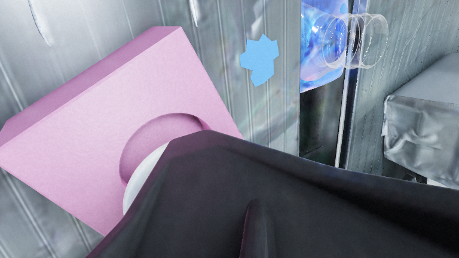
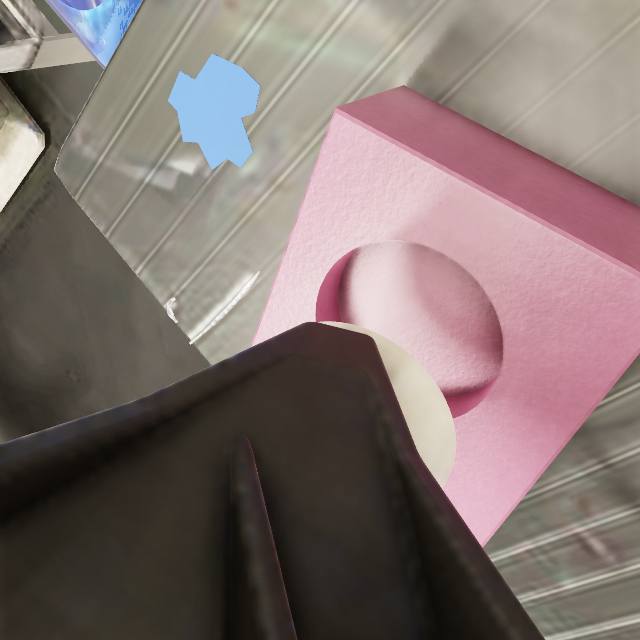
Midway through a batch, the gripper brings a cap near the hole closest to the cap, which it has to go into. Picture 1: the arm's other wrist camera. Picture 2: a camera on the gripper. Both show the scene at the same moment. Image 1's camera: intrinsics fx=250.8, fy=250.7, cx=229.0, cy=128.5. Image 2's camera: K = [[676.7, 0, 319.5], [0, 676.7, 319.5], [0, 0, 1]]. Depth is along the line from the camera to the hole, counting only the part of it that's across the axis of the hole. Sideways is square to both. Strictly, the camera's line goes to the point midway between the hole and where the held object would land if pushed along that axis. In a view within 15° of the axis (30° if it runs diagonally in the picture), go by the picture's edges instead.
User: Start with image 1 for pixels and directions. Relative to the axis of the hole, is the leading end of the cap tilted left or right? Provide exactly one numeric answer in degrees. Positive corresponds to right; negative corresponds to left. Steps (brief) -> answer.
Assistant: Leading end at (189,192)
10 mm back along its center line: (202,210)
If it were straight, that would be at (202,209)
The difference has a component of 0.5 px left
At about 3.53 px/mm, that's 0.5 / 3.53 = 0.1 mm
Its back end leans asin(0.1 / 10) = 1° that way, so its leading end points right
Answer: +1
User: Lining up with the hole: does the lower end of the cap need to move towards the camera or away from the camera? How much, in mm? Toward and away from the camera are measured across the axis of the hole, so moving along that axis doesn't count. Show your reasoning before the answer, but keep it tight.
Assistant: Image 1: leading end at (189,192), hole at (173,161)
Image 2: leading end at (350,420), hole at (403,335)
Let g be the gap along the axis, d the offset away from image 1's camera, and s the offset to the right in image 1
s ≈ -2.5 mm
In image 1 it looks 11.0 mm out along the axis: 0.55 g + 0.84 d + 0.02 s = 11.0
In image 2 it looks 18.1 mm out along the axis: 0.56 g - 0.82 d + 0.15 s = 18.1
Solving: g = 26.7 mm, d = -4.3 mm
Answer: away, 4.3 mm
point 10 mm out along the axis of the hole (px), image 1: (182,172)
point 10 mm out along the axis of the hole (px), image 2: (384,356)
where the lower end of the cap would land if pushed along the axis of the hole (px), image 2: (404,356)
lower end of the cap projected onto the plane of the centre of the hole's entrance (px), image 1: (163,158)
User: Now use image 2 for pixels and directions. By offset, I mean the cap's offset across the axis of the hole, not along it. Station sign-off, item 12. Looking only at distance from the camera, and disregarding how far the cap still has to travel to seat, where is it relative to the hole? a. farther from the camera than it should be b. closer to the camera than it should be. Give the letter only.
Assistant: a
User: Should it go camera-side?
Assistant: Yes.
